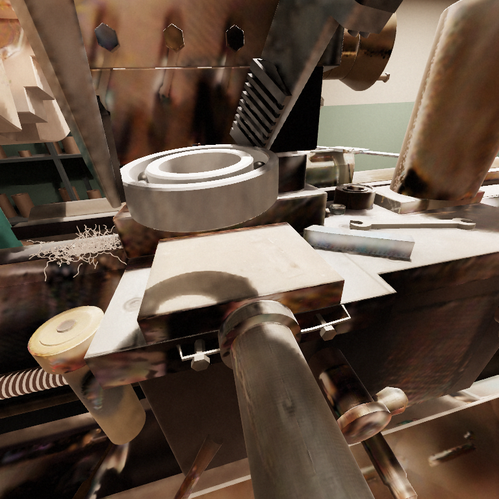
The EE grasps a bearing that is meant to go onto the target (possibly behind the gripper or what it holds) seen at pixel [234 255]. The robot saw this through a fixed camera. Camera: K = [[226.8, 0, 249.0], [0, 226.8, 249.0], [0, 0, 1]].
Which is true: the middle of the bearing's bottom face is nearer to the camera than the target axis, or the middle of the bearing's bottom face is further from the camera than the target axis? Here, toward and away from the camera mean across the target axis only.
nearer

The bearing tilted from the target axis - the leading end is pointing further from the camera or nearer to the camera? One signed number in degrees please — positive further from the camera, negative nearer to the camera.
6

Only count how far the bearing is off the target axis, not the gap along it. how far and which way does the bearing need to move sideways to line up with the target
12.4 mm right

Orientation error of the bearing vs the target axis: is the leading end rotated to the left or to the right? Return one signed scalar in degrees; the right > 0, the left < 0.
1

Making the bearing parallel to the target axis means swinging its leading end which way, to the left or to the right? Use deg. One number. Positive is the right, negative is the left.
-1
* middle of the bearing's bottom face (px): x=206, y=196
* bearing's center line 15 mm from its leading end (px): x=201, y=165
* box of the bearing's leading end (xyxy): [130, 174, 278, 233]
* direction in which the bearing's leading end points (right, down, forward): [0.06, 0.81, 0.58]
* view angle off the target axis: 60°

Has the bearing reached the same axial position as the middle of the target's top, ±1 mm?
no
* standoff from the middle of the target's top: 53.9 mm
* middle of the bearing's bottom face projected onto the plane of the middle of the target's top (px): x=219, y=283
